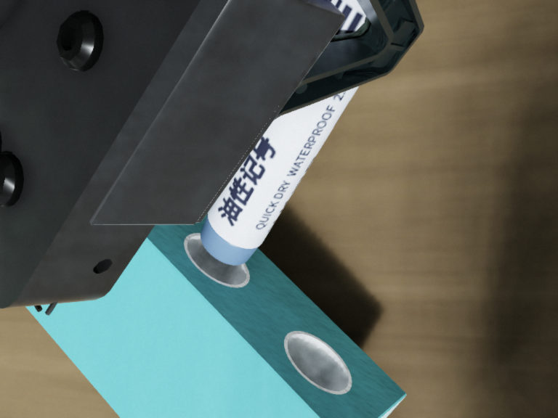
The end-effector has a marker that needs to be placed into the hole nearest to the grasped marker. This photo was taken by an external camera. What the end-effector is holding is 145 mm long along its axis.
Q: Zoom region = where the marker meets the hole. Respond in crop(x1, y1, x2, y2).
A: crop(140, 60, 370, 290)
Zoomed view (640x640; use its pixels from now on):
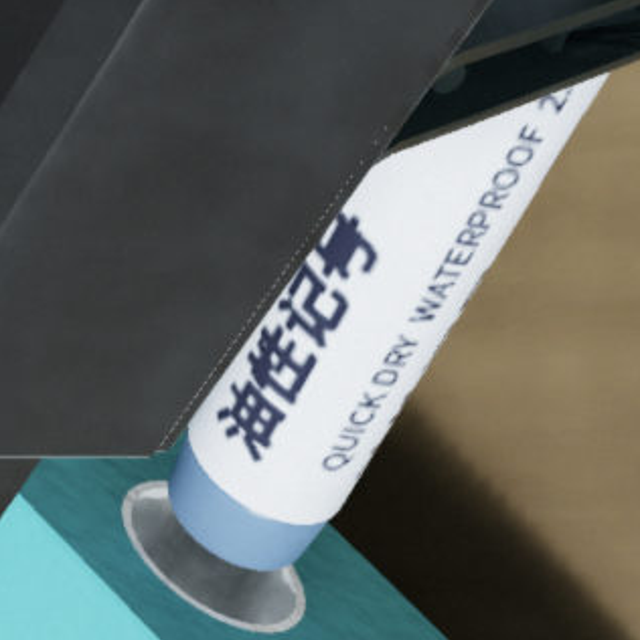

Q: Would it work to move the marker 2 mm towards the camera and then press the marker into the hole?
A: No. Swing the marker's back end 3° right and 9° away from the camera, pivoting on its leading end. Then make that move, and push it straight in.
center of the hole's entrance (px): (214, 555)
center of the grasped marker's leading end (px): (233, 516)
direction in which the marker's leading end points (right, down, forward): [-0.42, 0.71, 0.56]
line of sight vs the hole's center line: 59°
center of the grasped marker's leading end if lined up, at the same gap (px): (232, 528)
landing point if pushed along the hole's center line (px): (216, 543)
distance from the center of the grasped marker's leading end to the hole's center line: 2 mm
